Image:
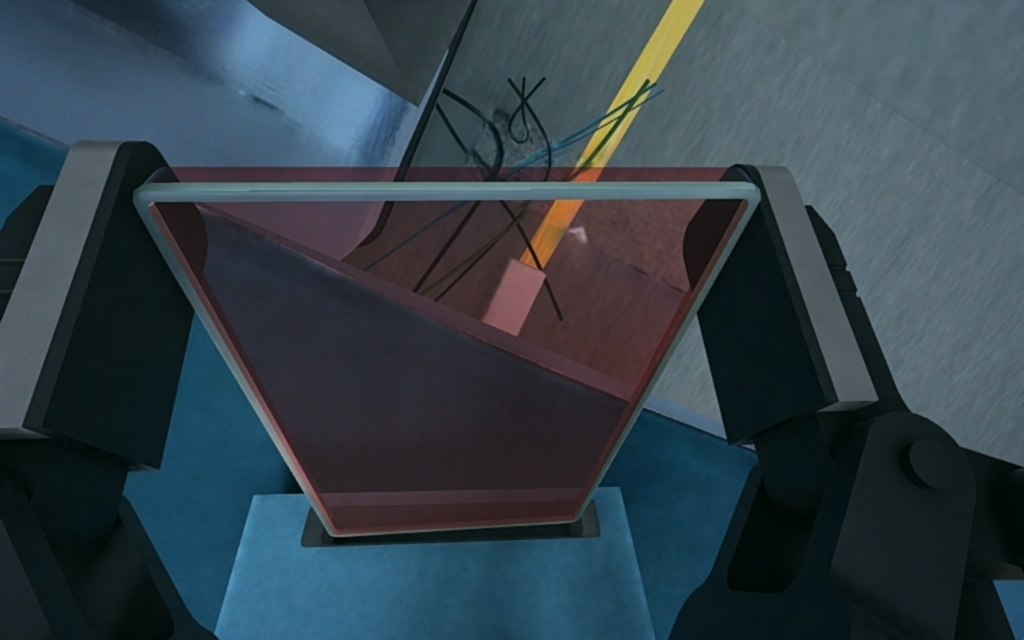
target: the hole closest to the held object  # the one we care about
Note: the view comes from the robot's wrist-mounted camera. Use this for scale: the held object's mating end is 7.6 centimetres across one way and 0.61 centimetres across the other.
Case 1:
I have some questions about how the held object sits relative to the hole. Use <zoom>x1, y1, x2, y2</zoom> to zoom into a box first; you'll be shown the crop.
<zoom>70, 0, 690, 620</zoom>
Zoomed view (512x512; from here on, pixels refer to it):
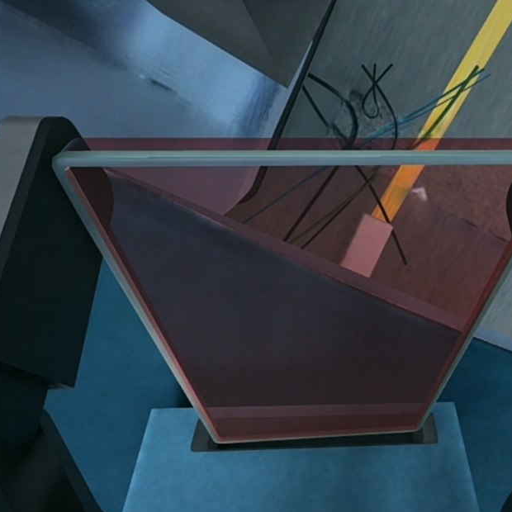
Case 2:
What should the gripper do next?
Swing the held object's rear end 3° farther from the camera, pivoting on its leading end. Then push it straight in.
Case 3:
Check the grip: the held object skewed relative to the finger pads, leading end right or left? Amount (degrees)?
Right, 1°
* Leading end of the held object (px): (320, 430)
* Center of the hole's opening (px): (318, 431)
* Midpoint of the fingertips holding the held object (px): (322, 146)
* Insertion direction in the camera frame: [-0.11, 0.69, 0.71]
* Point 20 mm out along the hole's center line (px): (320, 407)
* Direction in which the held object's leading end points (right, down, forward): [-0.09, 0.66, 0.75]
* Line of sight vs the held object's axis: 20°
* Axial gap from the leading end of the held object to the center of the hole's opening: 0.0025 m
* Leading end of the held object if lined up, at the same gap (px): (319, 428)
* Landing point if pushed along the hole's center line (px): (320, 433)
